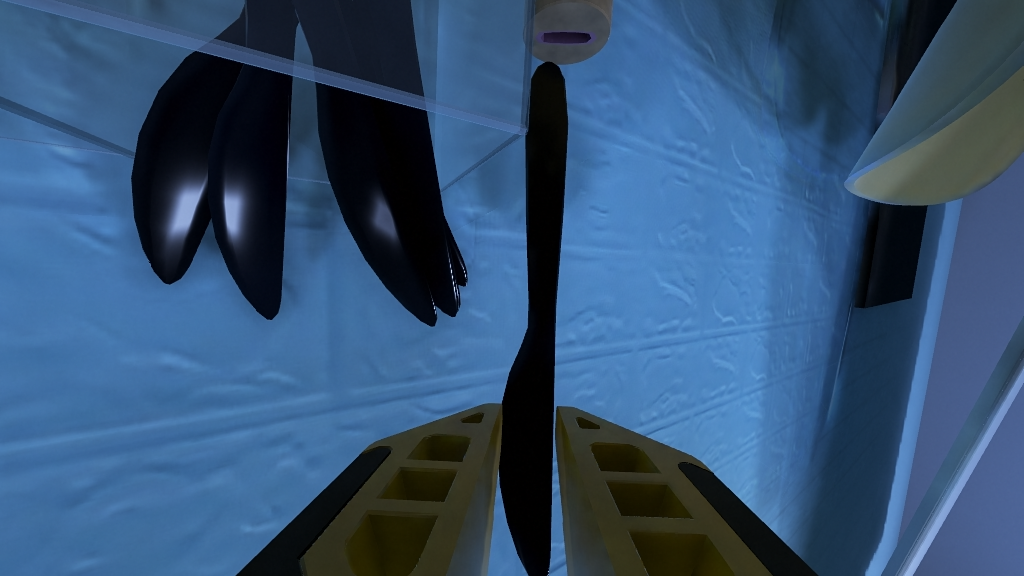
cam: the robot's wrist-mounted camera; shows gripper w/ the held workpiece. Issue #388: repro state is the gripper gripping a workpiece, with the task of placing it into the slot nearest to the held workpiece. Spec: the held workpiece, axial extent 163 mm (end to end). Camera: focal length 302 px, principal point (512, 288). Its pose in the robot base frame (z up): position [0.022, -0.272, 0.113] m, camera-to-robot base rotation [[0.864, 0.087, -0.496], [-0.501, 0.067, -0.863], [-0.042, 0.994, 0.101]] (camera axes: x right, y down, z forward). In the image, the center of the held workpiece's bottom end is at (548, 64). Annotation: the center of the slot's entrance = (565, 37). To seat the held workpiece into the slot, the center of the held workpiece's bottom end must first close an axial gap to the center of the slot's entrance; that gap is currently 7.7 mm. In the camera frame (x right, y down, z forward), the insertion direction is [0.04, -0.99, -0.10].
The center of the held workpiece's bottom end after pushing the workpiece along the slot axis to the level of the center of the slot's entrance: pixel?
(549, 39)

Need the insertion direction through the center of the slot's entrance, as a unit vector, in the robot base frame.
[0.00, 0.00, -1.00]

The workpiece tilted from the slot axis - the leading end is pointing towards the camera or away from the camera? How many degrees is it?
9° away

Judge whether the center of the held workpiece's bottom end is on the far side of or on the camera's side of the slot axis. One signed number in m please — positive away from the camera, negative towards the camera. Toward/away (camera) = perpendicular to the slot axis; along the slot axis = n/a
+0.0005

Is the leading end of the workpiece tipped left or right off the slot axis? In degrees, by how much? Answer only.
0°

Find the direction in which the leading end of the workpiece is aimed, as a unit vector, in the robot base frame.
[-0.06, -0.14, -0.99]

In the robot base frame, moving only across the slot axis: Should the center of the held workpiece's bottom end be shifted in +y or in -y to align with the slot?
-y

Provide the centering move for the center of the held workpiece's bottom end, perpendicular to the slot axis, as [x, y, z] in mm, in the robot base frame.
[4.8, -1.6, 0.0]
